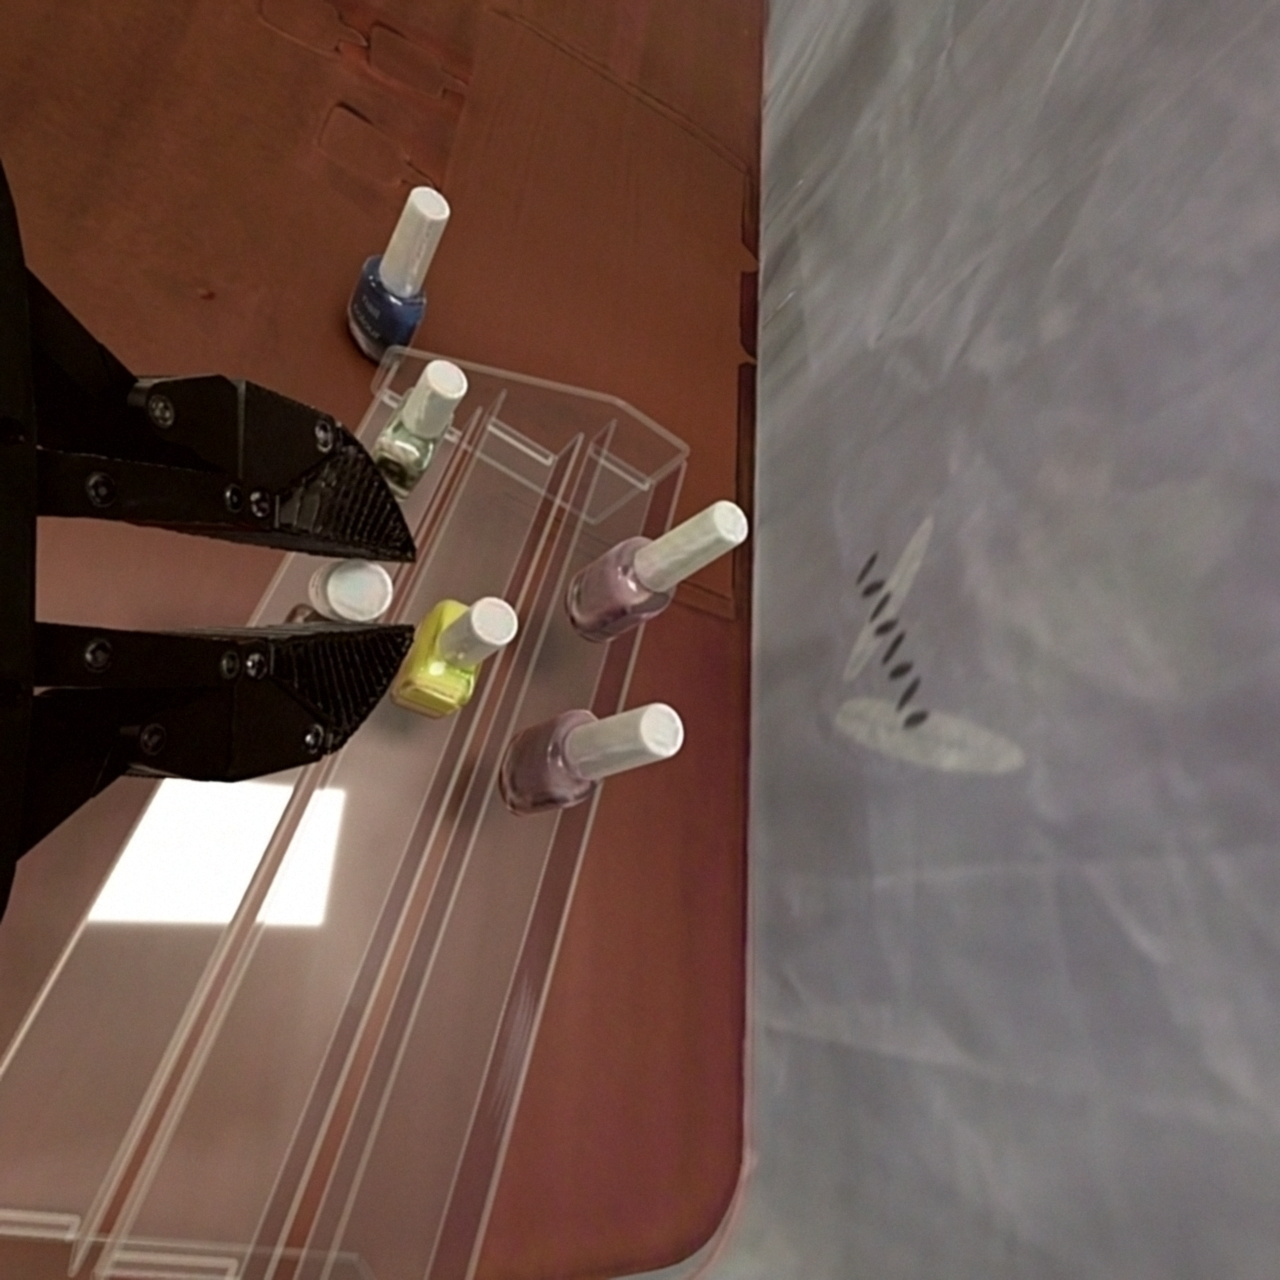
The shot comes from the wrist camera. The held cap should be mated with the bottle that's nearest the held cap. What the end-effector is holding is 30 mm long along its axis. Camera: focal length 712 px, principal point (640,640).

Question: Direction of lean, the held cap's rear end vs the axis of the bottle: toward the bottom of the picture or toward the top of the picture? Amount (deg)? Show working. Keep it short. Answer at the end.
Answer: Bottom at (340,591)
30 mm back along its center line: (359,590)
If it were straight, that would be at (366,550)
The difference has a component of 37.9 px toward the bottom of the picture
At about 3.77 px/mm, that's 37.9 / 3.77 = 10.1 mm
Its rear end leans asin(10.1 / 30) = 20° that way, so its bottom points toward the top of the picture
Final answer: down, 20°
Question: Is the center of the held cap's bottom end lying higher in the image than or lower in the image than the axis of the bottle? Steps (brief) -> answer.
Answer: Bottom at (340,591), bottle at (323,627)
Gap along the axis ≈ 23.6 mm
Pushed straight on, it lands at (323,616)
Its miss has a component of 10.6 px toward the top of the picture
Scale that way ≈ 3.11 px/mm
Offset = 10.6 / 3.11 = 3.4 mm
Final answer: higher
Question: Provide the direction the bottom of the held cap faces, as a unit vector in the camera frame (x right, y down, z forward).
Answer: [-0.52, -0.06, 0.85]
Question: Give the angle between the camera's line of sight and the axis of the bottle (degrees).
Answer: 20°
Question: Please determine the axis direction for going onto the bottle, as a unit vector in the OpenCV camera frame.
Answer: [-0.55, 0.28, 0.79]
